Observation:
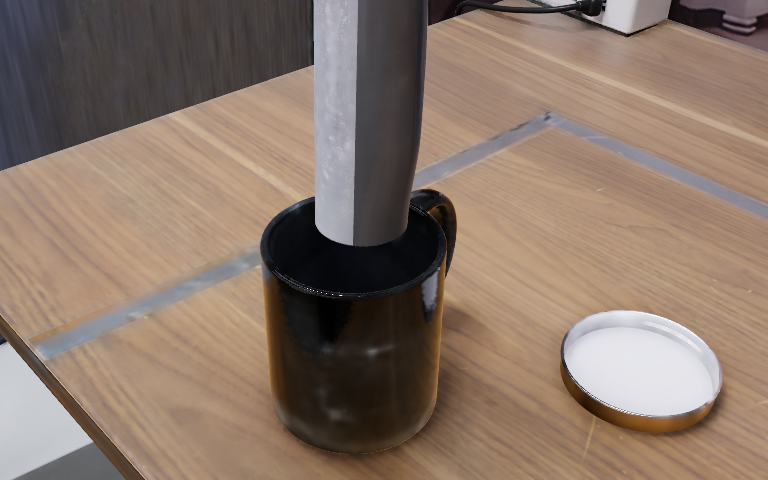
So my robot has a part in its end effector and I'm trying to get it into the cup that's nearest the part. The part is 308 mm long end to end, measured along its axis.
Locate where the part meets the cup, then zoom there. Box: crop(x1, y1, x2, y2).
crop(100, 0, 530, 430)
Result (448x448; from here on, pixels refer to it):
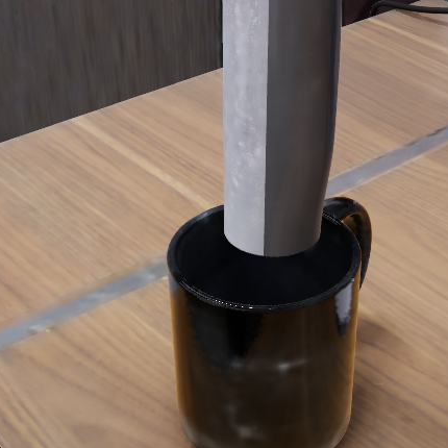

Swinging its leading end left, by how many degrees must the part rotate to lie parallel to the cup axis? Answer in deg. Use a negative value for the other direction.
-1

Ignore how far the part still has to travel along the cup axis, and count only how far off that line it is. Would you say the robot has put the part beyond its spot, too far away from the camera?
Yes

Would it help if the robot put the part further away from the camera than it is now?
No

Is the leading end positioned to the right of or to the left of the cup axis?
Right

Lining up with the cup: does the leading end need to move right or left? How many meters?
0.004 m left

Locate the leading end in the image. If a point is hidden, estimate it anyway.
[272, 231]

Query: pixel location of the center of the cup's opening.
[264, 249]

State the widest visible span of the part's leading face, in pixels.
96

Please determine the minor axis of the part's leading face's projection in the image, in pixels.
51

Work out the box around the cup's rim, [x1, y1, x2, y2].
[174, 201, 353, 304]

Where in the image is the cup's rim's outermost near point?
[264, 305]

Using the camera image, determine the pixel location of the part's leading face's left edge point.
[224, 230]

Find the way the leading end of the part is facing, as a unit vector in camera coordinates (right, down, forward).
[-0.04, 0.84, 0.55]

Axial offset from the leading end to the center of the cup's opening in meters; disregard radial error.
0.005 m

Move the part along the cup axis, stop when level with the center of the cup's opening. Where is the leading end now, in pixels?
[272, 240]
